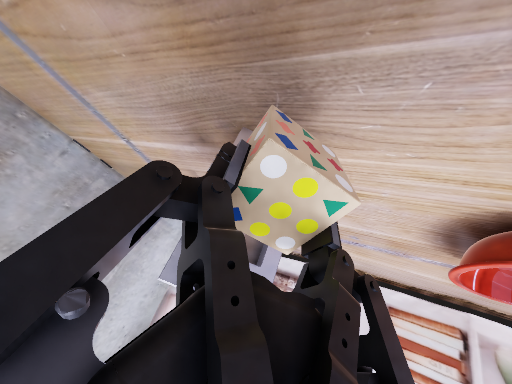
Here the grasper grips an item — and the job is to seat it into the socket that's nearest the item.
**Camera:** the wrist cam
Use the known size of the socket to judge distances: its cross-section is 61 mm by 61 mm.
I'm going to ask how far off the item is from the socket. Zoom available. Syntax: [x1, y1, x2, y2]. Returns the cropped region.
[130, 110, 360, 340]
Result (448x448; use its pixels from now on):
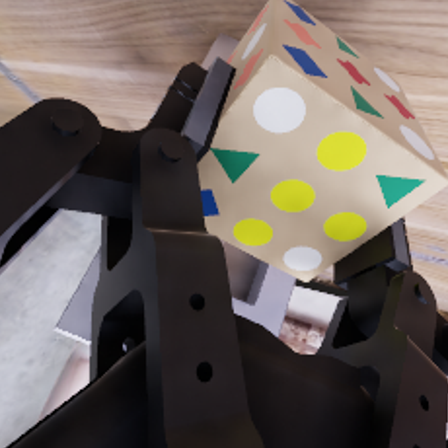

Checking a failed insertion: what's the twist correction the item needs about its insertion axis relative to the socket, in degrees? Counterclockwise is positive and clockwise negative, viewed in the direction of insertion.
-4°

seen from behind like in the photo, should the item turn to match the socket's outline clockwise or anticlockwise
clockwise

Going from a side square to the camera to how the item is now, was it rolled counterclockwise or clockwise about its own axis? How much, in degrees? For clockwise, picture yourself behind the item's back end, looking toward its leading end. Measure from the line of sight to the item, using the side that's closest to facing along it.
Counterclockwise, 23 deg

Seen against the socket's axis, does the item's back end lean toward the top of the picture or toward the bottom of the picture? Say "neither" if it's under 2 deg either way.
Up

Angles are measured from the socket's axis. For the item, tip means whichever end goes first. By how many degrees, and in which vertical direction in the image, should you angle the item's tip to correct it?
22° up

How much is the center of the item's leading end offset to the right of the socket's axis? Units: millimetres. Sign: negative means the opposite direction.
0.9

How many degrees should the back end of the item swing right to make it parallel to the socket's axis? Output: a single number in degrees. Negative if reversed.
-22

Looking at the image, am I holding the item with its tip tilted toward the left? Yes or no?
Yes
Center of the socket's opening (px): (219, 219)
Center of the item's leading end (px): (243, 187)
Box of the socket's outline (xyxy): [129, 141, 294, 307]
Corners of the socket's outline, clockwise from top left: (187, 141), (294, 190), (254, 307), (129, 253)
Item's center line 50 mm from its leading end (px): (337, 88)
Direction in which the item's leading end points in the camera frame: [-0.56, 0.63, 0.54]

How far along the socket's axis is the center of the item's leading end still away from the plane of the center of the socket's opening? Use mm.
Hard to tell from this far: about 39 to 58 mm. A closer look would settle it.
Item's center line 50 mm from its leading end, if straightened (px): (290, 126)
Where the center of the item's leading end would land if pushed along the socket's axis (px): (220, 218)
